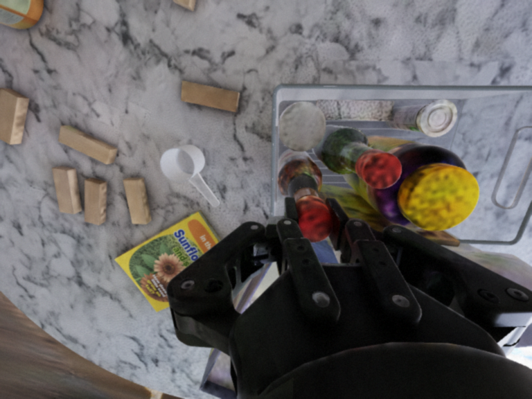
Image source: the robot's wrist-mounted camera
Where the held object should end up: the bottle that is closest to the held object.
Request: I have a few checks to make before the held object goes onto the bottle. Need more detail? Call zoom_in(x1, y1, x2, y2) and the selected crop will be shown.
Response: zoom_in(250, 160, 350, 260)
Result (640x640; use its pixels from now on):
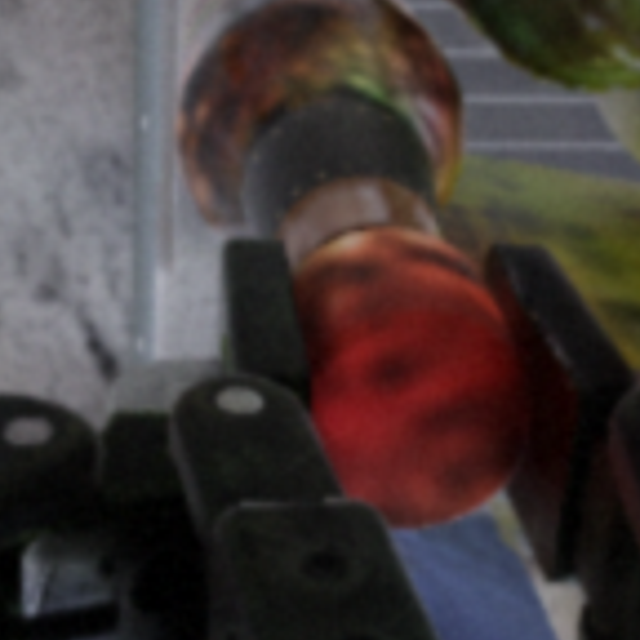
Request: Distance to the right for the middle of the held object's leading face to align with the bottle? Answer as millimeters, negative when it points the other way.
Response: 0.3
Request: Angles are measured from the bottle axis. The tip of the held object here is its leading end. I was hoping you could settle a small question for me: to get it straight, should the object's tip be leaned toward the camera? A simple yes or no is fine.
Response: No
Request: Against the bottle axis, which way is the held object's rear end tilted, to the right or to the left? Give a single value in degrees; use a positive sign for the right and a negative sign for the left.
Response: 1
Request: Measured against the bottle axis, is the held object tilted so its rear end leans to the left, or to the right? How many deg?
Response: Right, 1°
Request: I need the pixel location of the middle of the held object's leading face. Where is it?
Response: [379, 331]
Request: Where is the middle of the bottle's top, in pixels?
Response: [375, 308]
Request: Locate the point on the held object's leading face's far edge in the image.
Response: [409, 424]
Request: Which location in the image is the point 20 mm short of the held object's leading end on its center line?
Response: [411, 419]
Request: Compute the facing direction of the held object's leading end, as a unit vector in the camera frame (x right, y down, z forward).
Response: [0.02, -0.40, 0.92]
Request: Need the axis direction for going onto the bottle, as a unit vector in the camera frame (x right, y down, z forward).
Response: [0.06, -0.34, 0.94]
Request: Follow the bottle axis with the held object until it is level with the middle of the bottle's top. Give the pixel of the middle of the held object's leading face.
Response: [373, 310]
